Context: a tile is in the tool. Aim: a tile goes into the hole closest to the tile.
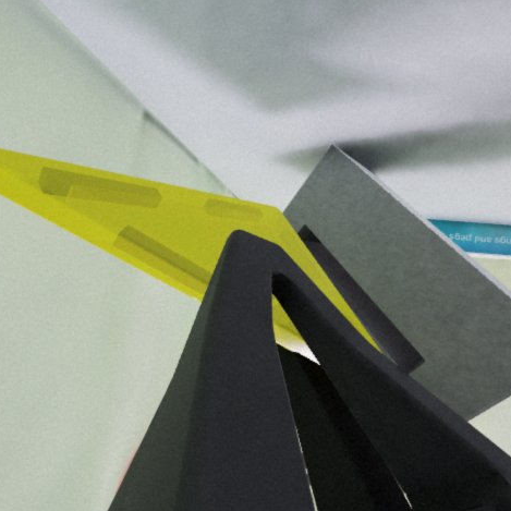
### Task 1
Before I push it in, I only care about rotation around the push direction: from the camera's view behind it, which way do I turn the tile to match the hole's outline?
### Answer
Counterclockwise
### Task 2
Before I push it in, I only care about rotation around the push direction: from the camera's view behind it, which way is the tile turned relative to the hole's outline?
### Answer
Clockwise
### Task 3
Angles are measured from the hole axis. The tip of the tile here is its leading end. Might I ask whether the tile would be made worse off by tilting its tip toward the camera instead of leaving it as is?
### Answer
No
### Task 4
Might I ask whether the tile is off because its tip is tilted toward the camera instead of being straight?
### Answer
No
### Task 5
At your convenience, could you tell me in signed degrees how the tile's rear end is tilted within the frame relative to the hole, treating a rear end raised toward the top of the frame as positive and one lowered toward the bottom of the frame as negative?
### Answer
-3°
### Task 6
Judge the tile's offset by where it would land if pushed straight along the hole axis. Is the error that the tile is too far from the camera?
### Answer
No
